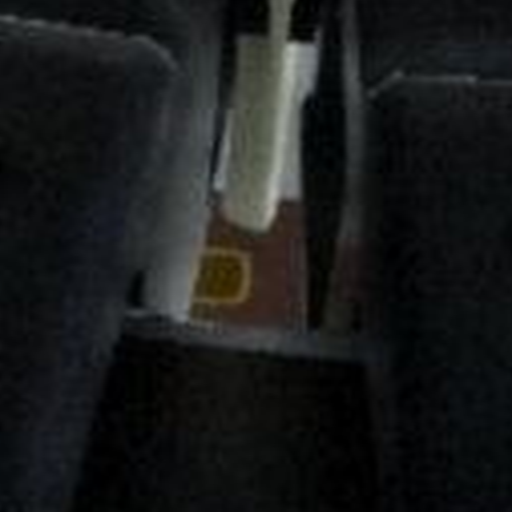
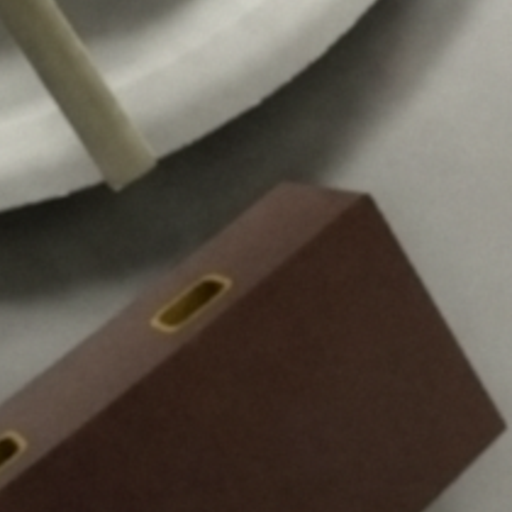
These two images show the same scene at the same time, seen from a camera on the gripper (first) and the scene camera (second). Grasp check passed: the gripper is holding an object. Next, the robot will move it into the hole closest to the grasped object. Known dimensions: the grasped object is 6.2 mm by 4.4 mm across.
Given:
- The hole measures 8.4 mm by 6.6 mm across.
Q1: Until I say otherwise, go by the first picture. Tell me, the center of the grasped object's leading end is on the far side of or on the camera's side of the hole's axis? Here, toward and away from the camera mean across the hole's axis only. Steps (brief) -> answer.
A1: The first picture: leading end at [248, 211], hole at [212, 275]
The second picture: leading end at [134, 174], hole at [191, 302]
Let g be the gap along the axis, d the offset away from the first picture's camera, and s the offset to the right in the first picture
s ≈ 3.6 mm
In the first picture it looks 8.5 mm out along the axis: 0.35 g + 0.94 d - 0.02 s = 8.5
In the second picture it looks 16.1 mm out along the axis: 0.93 g + 0.36 d + 0.08 s = 16.1
Solving: g = 15.7 mm, d = 3.3 mm
=> Far side
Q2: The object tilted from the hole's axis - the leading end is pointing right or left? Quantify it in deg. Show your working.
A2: Leading end at [248, 211]
30 mm back along its center line: [260, 105]
If it were straight, that would be at [263, 108]
The difference has a component of 3.0 px left
At about 8.97 px/mm, that's 3.0 / 8.97 = 0.3 mm
Its back end leans asin(0.3 / 30) = 1° that way, so its leading end points right
=> Right, 1°
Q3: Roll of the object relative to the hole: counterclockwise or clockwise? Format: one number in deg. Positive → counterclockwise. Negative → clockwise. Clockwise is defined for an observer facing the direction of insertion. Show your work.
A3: Across its leading end, its midline runs from [226, 201] to [270, 222]
Matched to the hole, that would run from [224, 209] to [272, 213]
So it's rolled about 23° clockwise
=> -23
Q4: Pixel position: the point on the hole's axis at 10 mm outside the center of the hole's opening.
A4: [215, 248]
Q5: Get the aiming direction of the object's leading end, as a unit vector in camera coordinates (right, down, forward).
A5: [-0.08, 0.45, 0.89]
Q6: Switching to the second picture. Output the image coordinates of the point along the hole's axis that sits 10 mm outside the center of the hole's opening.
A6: [146, 235]
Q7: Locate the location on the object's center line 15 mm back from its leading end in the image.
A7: [64, 68]
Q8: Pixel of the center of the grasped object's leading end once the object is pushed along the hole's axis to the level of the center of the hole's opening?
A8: [203, 279]
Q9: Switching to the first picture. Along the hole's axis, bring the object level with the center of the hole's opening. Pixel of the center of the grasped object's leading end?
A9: [241, 256]
